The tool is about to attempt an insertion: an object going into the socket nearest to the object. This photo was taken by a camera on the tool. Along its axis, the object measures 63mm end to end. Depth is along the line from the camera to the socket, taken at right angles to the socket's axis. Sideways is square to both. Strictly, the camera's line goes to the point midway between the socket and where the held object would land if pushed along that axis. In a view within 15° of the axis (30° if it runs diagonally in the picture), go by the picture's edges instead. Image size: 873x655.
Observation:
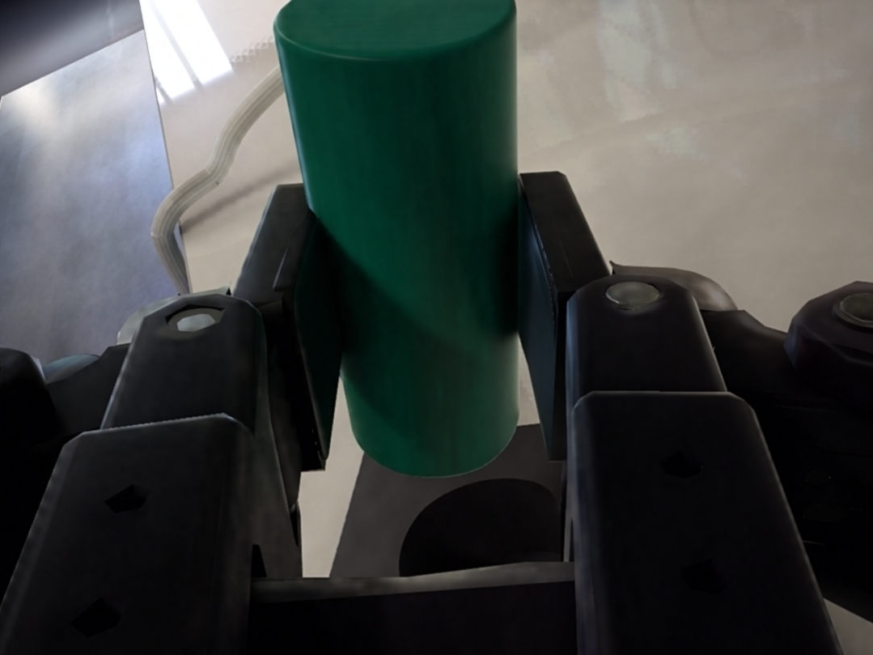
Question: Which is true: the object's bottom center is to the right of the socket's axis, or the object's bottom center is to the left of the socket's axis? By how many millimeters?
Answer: 4 mm right

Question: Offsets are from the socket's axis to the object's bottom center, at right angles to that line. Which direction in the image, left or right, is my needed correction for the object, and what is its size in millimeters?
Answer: Left, 4 mm

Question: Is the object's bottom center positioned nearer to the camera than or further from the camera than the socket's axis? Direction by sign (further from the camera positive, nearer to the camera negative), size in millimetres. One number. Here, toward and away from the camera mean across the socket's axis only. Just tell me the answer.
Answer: 1

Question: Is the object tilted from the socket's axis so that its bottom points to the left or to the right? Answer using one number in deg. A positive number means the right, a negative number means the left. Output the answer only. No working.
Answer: -15.3

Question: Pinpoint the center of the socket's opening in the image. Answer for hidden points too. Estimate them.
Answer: (481, 546)

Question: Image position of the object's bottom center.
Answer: (437, 415)

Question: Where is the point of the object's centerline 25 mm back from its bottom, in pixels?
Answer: (424, 288)

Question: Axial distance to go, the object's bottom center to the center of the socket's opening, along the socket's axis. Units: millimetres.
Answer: 33 mm

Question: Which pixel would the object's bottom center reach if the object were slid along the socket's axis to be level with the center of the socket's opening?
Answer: (498, 534)

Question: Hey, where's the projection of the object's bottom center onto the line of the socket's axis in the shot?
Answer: (417, 429)

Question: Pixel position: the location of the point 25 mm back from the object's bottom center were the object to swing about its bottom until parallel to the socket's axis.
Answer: (377, 298)

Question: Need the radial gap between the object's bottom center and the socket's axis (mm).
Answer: 4
